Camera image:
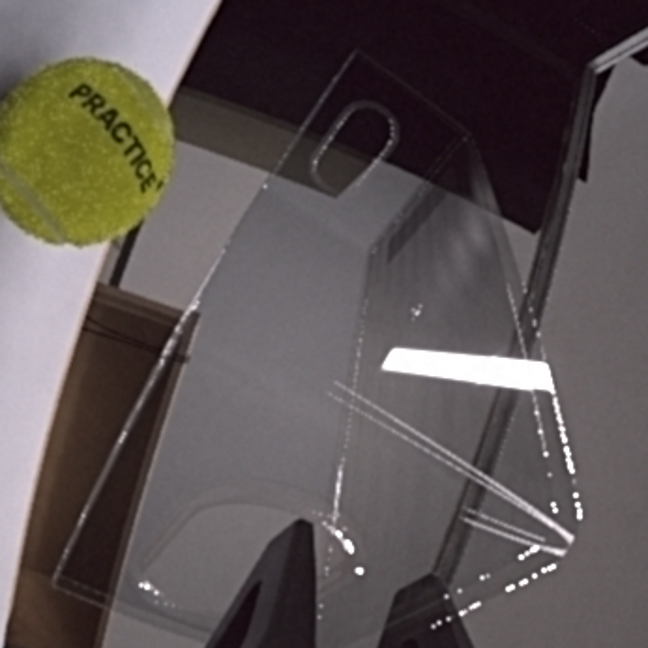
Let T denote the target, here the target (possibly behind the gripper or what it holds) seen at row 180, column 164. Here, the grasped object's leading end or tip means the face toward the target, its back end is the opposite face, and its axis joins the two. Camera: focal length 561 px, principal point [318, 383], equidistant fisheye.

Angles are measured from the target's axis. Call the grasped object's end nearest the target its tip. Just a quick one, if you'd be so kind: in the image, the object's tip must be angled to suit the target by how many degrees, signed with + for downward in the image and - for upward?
+11°
